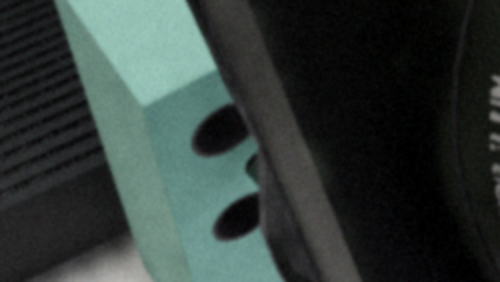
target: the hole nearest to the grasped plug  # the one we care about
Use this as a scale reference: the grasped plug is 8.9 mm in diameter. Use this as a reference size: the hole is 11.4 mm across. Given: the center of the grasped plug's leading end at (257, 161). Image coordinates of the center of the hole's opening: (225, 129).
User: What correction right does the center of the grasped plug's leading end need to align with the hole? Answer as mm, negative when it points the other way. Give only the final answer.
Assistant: -1.1
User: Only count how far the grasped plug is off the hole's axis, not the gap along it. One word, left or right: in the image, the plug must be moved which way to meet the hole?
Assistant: left
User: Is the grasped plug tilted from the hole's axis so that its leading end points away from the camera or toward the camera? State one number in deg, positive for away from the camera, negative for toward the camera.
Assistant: 3.0
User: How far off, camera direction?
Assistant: 9.2 mm too far from the camera.
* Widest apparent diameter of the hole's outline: 68 px
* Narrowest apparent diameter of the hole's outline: 37 px
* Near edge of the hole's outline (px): (214, 114)
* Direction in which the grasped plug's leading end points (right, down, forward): [-0.63, -0.65, 0.43]
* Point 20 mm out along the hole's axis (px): (287, 214)
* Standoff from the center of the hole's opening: 3.1 mm
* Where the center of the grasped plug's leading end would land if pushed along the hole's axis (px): (248, 149)
